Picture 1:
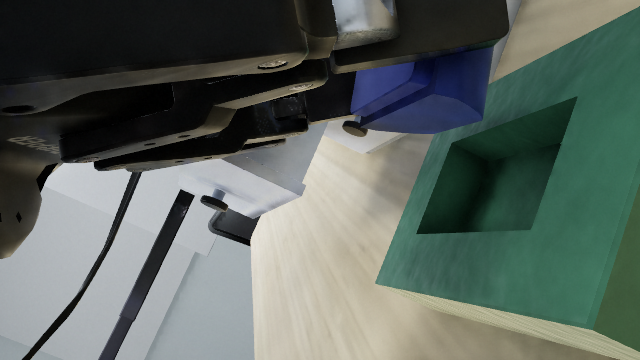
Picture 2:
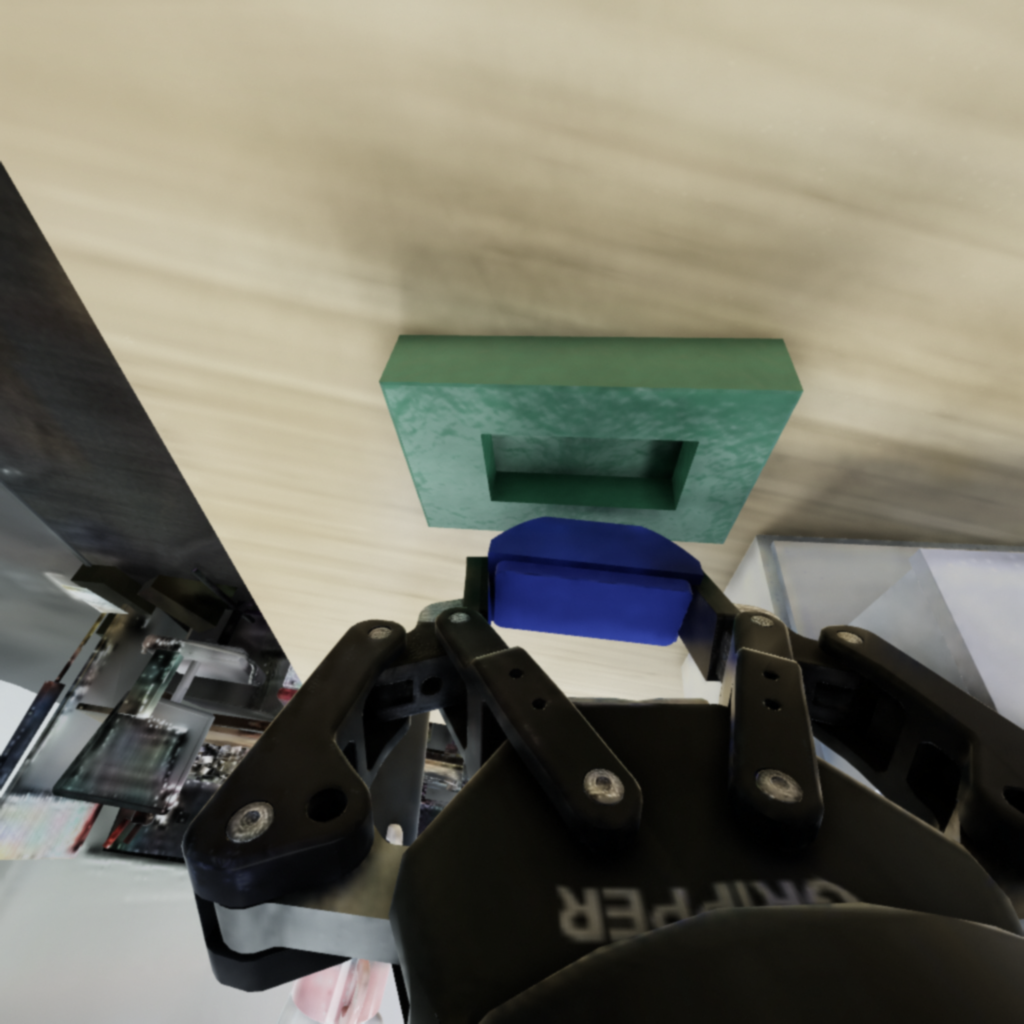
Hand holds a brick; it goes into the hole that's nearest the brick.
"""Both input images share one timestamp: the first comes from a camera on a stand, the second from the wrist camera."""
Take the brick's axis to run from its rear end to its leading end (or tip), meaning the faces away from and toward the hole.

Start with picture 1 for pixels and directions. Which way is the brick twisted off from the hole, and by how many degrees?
Clockwise, 5°
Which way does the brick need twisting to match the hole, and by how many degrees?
Counterclockwise, 5°
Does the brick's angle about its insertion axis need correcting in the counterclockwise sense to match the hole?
Yes.
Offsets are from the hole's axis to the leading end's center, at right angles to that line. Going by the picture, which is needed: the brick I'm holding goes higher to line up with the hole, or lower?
lower
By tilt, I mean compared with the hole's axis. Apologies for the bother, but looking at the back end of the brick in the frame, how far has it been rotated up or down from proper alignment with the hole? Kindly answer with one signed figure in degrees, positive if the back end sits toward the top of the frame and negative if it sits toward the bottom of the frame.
-14°
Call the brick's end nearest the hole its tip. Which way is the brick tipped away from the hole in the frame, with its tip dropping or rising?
rising
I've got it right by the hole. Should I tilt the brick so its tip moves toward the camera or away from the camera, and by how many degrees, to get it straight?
Tip toward the camera, 5°
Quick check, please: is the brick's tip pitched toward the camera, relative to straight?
No
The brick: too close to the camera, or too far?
Too far
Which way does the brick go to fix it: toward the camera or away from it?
Toward the camera, 12.4 mm.
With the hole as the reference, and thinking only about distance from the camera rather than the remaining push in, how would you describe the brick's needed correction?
Closer to the camera
